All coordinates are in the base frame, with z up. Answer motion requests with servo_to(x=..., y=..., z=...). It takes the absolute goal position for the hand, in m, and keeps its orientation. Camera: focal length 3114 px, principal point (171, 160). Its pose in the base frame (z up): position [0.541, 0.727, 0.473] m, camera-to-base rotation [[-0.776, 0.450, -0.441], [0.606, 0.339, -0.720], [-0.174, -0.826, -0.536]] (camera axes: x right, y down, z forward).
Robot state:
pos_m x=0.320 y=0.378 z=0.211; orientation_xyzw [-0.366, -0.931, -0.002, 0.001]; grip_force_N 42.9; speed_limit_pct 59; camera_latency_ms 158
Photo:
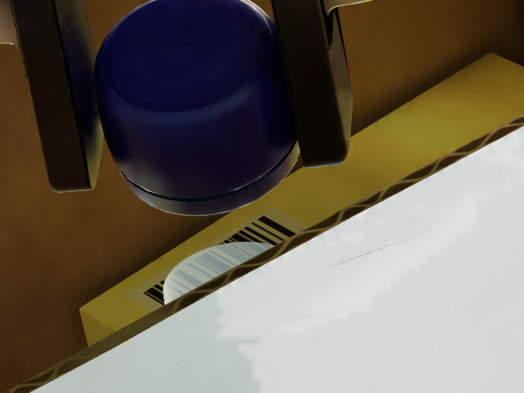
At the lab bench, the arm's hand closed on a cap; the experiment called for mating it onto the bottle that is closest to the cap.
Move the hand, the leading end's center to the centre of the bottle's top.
servo_to(x=0.317, y=0.371, z=0.180)
